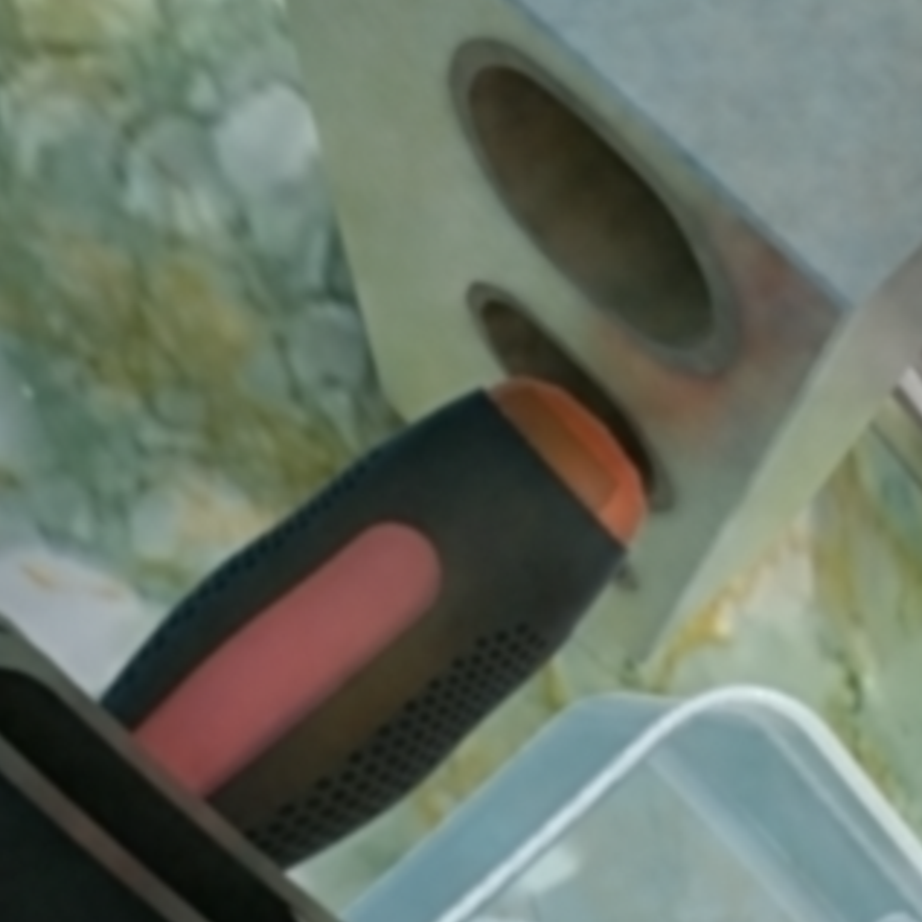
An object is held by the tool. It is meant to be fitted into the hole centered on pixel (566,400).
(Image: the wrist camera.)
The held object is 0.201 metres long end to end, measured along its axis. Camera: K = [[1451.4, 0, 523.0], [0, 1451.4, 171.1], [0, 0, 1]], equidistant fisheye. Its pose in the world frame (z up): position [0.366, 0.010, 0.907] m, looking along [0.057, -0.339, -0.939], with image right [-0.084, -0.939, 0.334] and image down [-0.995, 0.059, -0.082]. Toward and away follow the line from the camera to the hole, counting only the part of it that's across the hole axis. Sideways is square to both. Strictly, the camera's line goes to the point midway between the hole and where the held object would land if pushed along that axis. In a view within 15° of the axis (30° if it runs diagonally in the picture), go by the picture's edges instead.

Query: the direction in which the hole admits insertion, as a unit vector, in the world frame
[0.56, -0.83, 0.00]
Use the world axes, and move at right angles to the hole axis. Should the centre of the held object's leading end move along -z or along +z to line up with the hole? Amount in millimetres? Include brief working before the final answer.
Move down in the image ≈ -4.8 mm, along [-0.79, -0.53, 0.30]
Move farther from the camera ≈ 18.5 mm, along [-0.25, -0.17, -0.95]
z: -4.8 × 0.3 + 18.5 × -0.95 = -19.0 mm
Answer: 19.0 mm -z
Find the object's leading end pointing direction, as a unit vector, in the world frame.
[0.60, -0.78, 0.20]
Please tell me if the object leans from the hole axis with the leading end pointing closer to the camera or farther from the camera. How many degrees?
12° closer
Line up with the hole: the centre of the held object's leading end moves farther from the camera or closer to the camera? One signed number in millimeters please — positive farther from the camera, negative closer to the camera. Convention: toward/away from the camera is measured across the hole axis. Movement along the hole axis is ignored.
18.5
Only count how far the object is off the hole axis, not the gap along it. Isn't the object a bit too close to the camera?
Yes
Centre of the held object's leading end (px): (603, 426)
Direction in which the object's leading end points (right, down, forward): [0.75, -0.66, 0.11]
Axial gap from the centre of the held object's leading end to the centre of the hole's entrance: 3.5 mm
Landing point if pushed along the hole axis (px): (628, 404)
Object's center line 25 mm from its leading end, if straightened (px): (417, 591)
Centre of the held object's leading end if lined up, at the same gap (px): (544, 420)
